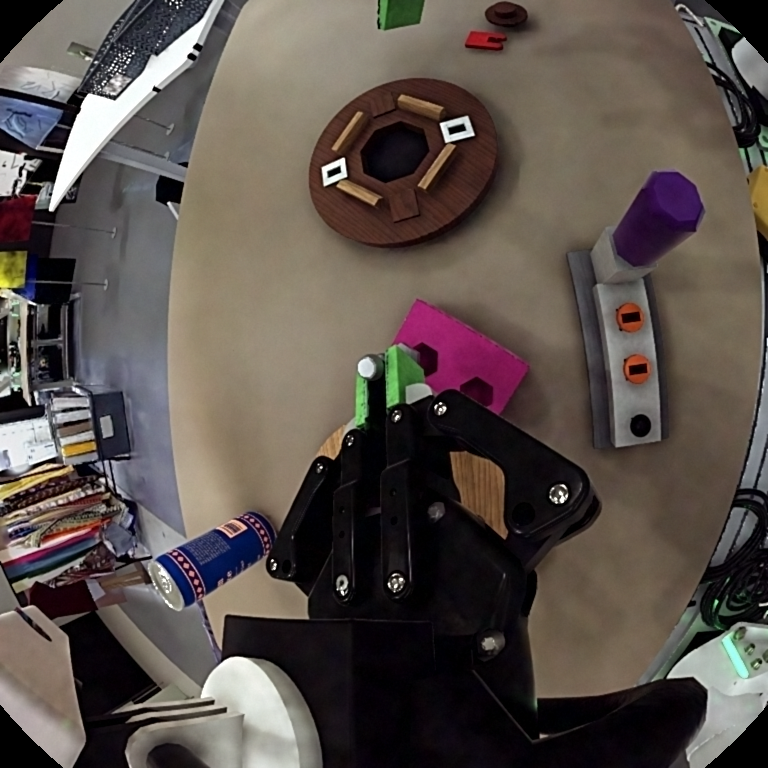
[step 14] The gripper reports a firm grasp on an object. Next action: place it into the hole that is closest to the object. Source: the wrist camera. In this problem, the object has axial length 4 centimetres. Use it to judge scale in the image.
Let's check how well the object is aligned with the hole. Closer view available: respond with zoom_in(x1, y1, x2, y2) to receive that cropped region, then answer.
zoom_in(350, 310, 470, 430)
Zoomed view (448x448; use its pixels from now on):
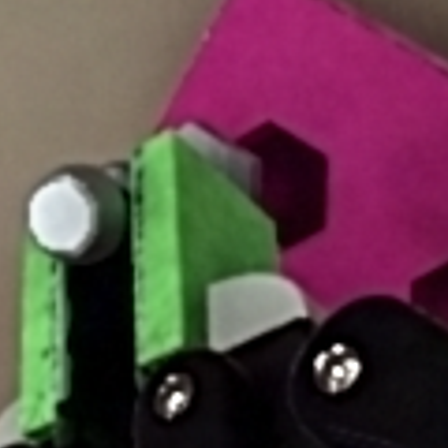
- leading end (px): [203, 197]
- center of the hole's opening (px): [268, 190]
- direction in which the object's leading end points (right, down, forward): [0.46, -0.11, 0.88]
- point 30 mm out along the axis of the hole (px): [203, 198]
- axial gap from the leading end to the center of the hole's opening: 29.7 mm
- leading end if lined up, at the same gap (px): [204, 198]
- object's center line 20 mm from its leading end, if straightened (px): [148, 204]
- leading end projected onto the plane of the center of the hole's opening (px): [268, 189]
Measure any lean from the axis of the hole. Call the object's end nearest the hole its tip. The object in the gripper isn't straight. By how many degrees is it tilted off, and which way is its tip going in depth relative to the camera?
4°, tip toward the camera
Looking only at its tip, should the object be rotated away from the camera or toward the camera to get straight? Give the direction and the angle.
Away from the camera, 4°
